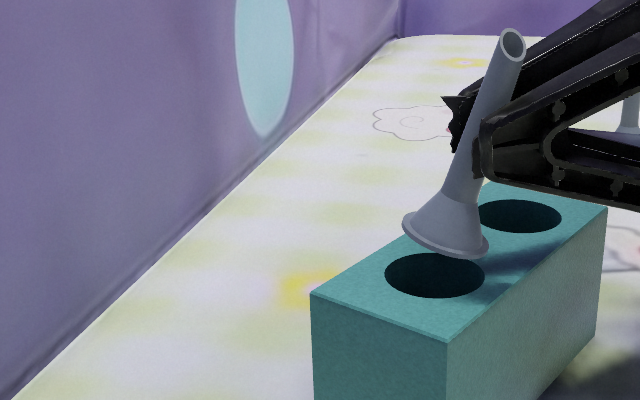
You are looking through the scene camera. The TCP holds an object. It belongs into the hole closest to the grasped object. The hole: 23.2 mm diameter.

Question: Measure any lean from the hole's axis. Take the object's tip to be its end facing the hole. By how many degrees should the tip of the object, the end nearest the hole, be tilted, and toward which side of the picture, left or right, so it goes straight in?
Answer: 17° to the right
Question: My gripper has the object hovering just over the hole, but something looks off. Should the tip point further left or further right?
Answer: Further right.
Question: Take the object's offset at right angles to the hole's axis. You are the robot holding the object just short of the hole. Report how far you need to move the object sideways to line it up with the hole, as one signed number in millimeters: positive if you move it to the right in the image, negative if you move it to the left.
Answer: -2 mm
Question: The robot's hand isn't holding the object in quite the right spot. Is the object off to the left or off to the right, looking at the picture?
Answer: It's off to the right.
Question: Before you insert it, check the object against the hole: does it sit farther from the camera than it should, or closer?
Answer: Closer
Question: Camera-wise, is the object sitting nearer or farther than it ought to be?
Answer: nearer
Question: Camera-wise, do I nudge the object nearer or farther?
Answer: farther
